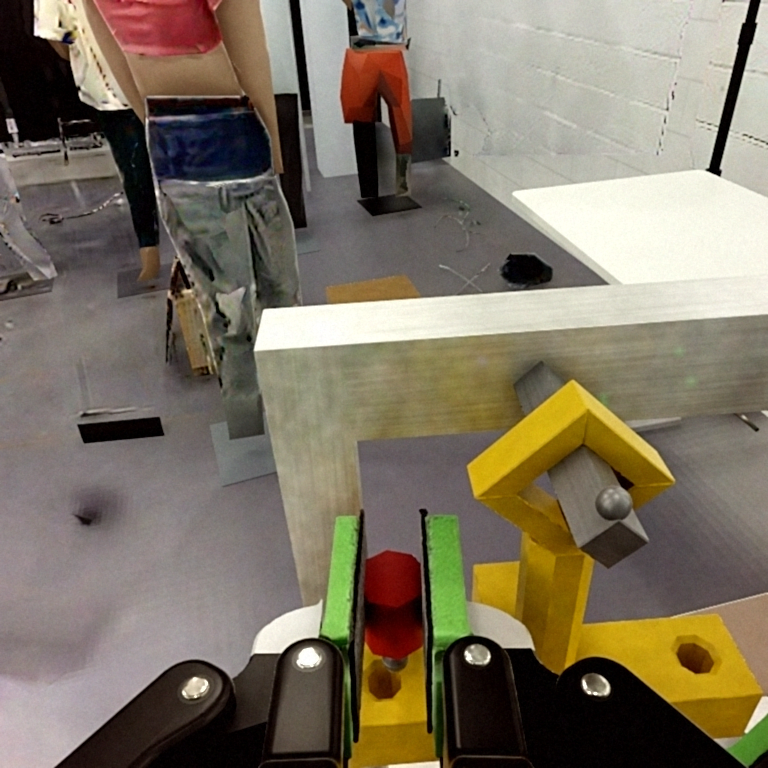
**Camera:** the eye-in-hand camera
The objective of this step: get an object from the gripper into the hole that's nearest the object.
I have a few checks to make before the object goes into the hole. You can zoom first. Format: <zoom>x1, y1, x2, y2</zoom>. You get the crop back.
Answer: <zoom>330, 600, 460, 730</zoom>
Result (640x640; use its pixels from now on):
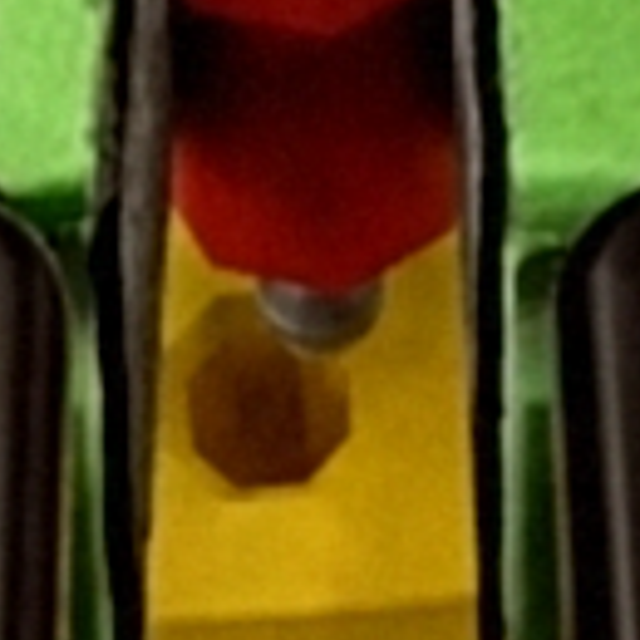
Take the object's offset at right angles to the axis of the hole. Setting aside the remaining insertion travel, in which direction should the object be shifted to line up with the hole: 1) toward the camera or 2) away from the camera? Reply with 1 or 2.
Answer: 1
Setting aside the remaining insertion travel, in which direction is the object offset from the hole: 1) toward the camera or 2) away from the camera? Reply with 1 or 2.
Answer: 2
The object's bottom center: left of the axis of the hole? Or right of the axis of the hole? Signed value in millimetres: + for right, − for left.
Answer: +3.3
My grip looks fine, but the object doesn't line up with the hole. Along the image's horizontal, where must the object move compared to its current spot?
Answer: To the left of it.
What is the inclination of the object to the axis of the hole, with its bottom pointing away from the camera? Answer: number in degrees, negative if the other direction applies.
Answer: +1.3
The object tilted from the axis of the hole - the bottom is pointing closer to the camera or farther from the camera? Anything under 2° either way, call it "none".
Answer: none
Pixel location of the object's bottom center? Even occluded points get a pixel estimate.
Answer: (323, 333)
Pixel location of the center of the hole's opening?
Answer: (266, 392)
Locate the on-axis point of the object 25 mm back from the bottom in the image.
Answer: (310, 53)
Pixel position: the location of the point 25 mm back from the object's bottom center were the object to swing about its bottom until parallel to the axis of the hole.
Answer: (301, 44)
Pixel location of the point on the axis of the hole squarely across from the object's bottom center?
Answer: (265, 374)
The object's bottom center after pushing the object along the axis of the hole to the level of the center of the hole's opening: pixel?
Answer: (324, 351)
